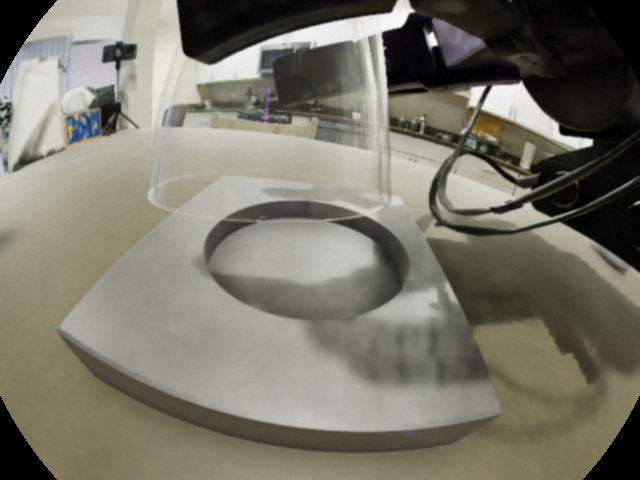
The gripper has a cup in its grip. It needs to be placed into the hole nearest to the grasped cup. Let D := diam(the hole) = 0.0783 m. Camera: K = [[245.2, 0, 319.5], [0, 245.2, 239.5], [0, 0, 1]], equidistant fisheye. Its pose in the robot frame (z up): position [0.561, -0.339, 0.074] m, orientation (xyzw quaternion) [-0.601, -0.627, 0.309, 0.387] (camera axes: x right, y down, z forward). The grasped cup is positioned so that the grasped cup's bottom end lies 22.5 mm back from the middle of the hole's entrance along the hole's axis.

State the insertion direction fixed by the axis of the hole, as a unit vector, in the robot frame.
[0.00, 0.00, -1.00]

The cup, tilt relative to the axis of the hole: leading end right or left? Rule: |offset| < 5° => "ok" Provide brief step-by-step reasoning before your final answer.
Leading end at (268, 184)
30 mm back along its center line: (275, 91)
If it were straight, that would be at (275, 89)
The difference has a component of 0.4 px left
At about 3.34 px/mm, that's 0.4 / 3.34 = 0.1 mm
Its top leans asin(0.1 / 30) = 0° that way
Answer: ok

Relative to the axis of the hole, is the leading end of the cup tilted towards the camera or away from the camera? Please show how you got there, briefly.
If it were straight, the cup would be seen about 71° from end-on
It's seen about 80° from end-on
Its top leans 80 - 71 = 9° away from the camera, so its leading end points towards the camera
Answer: Towards

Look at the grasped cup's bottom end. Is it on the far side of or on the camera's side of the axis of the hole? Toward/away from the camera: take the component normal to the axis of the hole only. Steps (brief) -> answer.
Leading end at (268, 184), hole at (308, 240)
Gap along the axis ≈ 22.5 mm
Pushed straight in, it lands at (267, 244)
Its miss has a component of 6.7 px towards the camera
Scale that way ≈ 1.43 px/mm
Offset = 6.7 / 1.43 = 4.7 mm
Answer: Camera's side

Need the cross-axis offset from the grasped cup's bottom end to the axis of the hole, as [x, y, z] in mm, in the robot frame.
[-5.5, 14.8, 0.0]

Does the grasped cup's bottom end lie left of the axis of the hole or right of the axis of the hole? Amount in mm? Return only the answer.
Left, 15.1 mm

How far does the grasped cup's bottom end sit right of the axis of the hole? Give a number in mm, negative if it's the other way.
-15.1

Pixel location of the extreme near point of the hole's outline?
(315, 320)

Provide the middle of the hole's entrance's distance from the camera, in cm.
9.3 cm

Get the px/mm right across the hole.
2.6

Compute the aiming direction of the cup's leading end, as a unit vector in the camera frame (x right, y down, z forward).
[-0.10, 0.92, 0.38]

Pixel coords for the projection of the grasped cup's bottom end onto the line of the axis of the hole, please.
(314, 183)
